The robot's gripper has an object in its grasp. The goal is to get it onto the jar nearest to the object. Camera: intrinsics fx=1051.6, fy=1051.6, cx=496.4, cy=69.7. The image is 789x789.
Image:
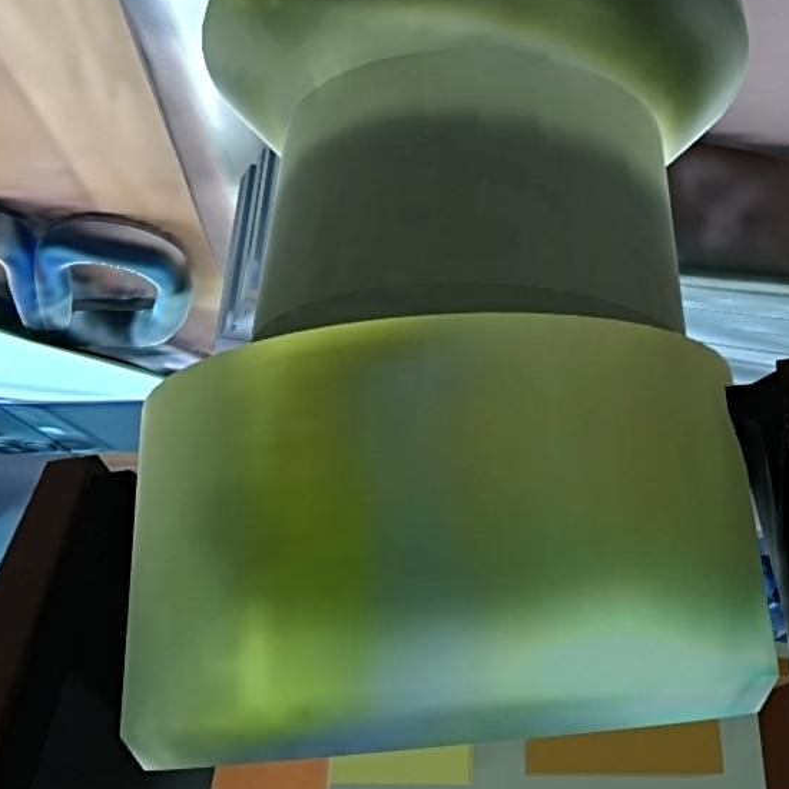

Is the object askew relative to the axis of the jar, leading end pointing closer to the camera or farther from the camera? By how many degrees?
closer, 3 degrees
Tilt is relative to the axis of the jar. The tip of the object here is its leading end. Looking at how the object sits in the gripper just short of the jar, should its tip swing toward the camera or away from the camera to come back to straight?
Its tip should swing 3° away from the camera.
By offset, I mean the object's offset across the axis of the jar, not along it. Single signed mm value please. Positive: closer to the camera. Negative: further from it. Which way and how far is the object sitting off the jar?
4.9
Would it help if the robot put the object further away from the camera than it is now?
Yes
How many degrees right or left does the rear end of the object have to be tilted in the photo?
5° left.
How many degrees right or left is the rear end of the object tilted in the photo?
5° right.
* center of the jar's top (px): (469, 368)
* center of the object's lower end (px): (445, 410)
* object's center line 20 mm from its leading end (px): (460, 692)
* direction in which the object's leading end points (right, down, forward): [-0.08, -0.85, 0.52]
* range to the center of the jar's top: 9.7 cm
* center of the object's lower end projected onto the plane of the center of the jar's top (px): (447, 348)
